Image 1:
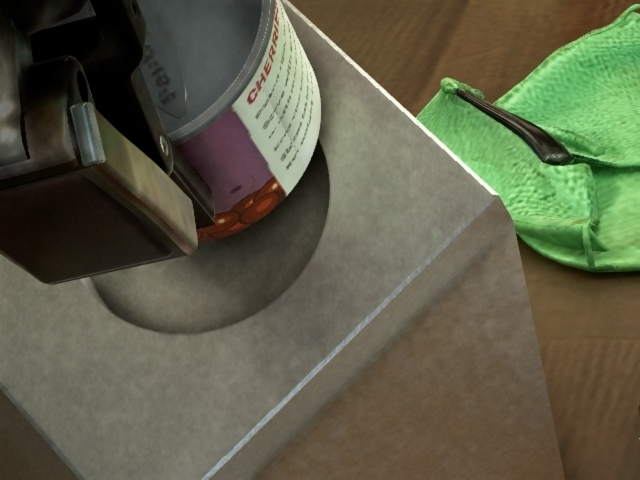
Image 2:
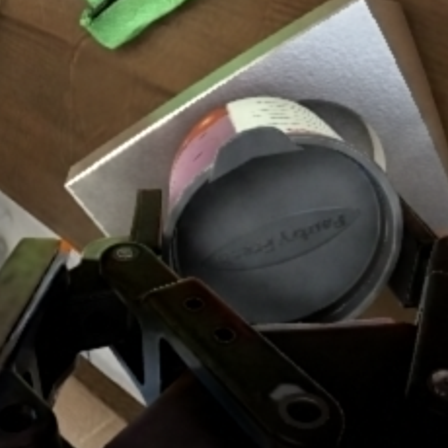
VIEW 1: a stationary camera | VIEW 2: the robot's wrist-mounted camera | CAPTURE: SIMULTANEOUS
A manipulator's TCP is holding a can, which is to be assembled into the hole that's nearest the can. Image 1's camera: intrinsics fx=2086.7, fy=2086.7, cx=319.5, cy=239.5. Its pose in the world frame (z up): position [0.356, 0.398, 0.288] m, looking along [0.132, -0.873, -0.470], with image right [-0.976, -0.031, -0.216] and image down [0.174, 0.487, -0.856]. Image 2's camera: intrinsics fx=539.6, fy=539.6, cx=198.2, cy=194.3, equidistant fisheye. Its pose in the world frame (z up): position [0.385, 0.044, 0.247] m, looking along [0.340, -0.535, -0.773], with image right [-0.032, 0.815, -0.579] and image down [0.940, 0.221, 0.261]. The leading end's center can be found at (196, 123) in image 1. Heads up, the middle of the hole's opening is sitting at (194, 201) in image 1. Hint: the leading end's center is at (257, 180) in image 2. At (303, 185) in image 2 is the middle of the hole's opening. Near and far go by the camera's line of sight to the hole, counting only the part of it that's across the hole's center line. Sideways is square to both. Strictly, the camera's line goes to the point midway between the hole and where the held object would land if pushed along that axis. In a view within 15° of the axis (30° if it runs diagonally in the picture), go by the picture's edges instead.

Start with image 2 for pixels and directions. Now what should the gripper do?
Shift the can 13.8 mm to the right and 12.1 mm away from the viewer. Then slide it straight in.
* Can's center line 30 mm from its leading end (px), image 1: (153, 69)
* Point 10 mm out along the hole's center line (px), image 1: (180, 186)
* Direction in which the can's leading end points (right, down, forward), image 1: [0.26, 0.35, 0.90]
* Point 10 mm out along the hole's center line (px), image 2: (310, 197)
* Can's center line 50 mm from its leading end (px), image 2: (285, 252)
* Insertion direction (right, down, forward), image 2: [-0.08, -0.42, 0.90]
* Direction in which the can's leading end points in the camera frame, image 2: [-0.05, -0.41, 0.91]
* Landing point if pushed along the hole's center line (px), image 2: (256, 177)
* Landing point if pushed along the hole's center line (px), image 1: (200, 128)

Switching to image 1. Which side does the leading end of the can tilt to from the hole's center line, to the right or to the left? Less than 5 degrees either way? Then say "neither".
neither
